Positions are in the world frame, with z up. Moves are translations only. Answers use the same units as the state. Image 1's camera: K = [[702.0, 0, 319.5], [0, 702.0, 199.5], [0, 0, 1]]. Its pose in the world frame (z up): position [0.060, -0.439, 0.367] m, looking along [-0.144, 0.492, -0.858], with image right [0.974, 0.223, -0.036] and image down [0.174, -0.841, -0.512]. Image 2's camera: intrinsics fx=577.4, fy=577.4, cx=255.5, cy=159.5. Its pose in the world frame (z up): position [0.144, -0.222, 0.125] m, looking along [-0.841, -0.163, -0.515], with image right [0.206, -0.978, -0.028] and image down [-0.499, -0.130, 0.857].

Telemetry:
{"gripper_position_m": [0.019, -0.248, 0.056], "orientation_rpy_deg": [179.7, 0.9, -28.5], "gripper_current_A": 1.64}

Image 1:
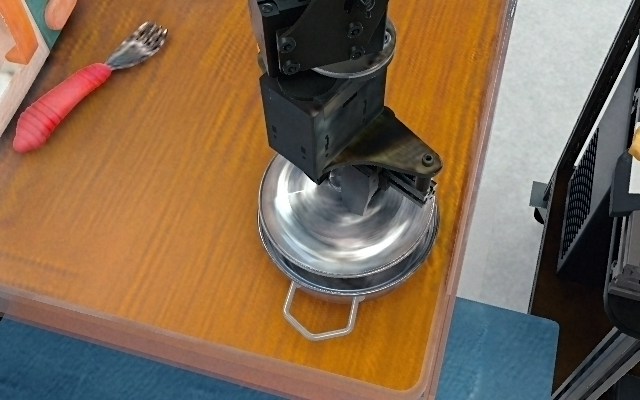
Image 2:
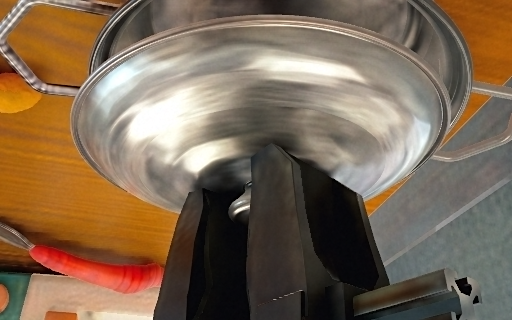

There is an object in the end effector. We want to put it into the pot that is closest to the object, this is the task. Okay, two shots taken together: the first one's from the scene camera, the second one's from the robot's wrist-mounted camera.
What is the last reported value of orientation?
[179.7, 0.9, -28.5]
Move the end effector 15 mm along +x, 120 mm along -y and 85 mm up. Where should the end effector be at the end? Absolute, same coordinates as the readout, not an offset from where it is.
[0.034, -0.368, 0.141]
